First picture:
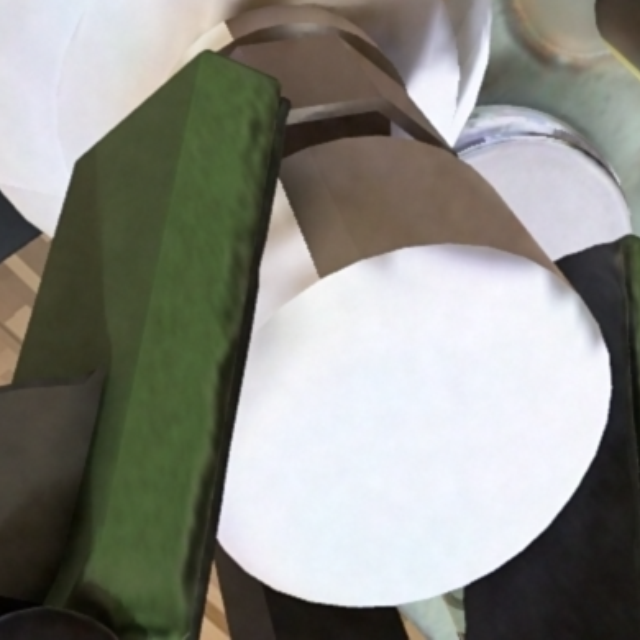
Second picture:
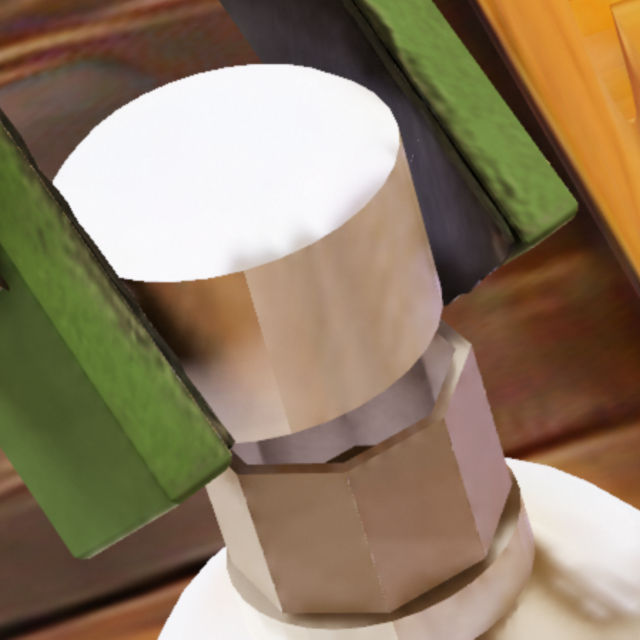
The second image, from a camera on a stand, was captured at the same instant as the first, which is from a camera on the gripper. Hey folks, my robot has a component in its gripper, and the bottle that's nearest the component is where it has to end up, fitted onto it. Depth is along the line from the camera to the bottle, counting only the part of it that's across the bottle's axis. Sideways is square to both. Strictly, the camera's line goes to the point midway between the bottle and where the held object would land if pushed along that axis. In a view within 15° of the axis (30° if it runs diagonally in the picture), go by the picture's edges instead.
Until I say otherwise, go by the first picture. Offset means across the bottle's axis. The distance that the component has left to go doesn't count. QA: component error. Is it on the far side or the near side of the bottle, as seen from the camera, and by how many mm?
Far side, 4.0 mm
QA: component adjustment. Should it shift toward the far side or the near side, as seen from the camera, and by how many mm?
Near side, 4.0 mm
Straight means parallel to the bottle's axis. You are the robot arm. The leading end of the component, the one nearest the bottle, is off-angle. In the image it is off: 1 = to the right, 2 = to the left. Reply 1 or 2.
1
